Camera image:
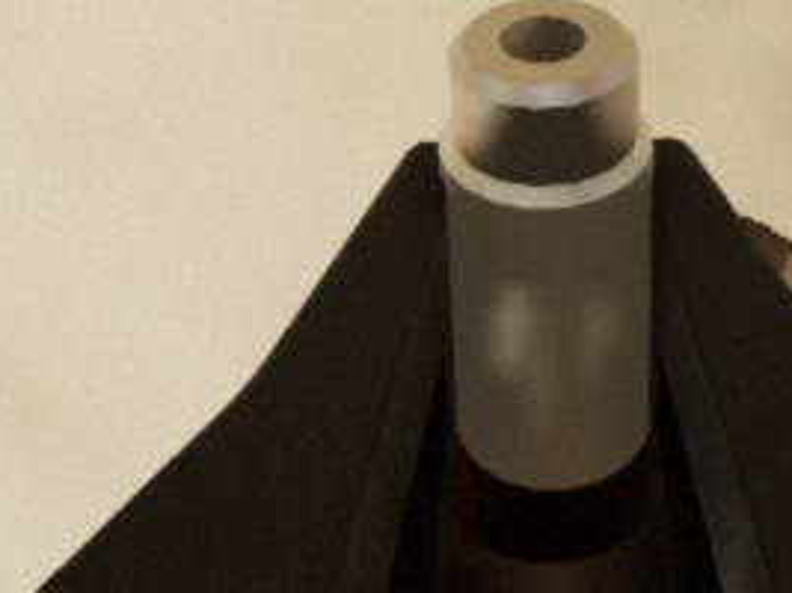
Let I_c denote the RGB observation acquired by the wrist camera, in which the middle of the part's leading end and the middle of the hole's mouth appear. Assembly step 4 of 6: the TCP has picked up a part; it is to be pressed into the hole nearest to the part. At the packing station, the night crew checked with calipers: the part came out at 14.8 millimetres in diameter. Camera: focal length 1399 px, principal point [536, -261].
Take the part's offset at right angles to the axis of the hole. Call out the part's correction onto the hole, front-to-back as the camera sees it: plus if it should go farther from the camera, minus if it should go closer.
-2 mm
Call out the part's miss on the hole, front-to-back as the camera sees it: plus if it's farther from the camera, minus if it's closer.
+2 mm
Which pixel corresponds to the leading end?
[554, 427]
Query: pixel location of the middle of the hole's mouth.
[549, 462]
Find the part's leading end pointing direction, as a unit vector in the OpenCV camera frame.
[0.03, 0.94, 0.34]
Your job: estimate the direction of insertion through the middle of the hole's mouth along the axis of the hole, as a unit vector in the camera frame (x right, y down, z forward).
[0.01, 0.94, 0.34]
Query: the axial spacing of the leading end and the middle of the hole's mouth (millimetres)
1 mm
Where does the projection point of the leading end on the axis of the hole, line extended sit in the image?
[549, 449]
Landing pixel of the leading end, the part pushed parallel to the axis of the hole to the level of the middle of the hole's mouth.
[554, 440]
